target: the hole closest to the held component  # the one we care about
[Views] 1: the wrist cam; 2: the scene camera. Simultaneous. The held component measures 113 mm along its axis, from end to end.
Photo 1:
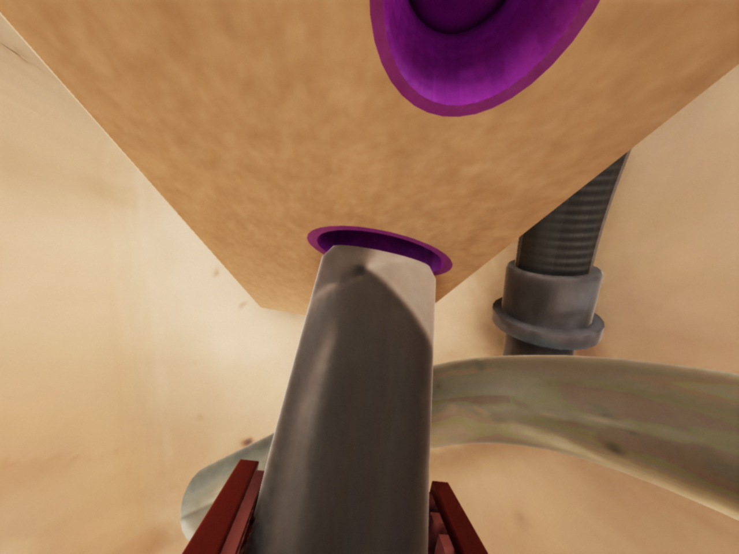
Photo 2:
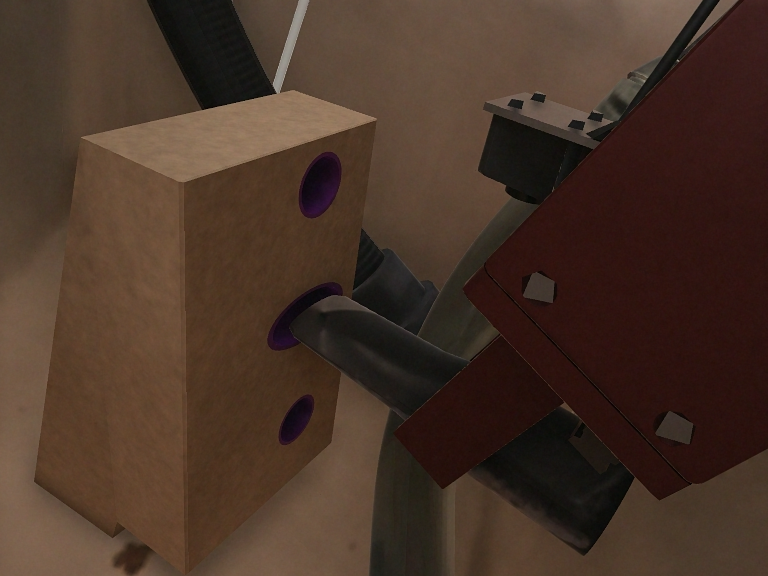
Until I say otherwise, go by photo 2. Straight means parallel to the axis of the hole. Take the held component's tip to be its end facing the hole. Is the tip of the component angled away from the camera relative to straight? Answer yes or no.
no

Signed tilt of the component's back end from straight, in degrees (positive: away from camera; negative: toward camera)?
+4.6°

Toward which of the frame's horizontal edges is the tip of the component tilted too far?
Toward the top edge

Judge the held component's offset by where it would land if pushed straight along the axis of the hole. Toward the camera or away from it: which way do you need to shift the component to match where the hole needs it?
Away

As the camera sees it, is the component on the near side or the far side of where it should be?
the near side

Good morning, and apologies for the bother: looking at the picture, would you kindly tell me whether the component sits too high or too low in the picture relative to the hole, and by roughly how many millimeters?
Too high, by 2.3 mm

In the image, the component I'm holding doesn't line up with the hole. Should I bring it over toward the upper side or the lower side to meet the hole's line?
lower
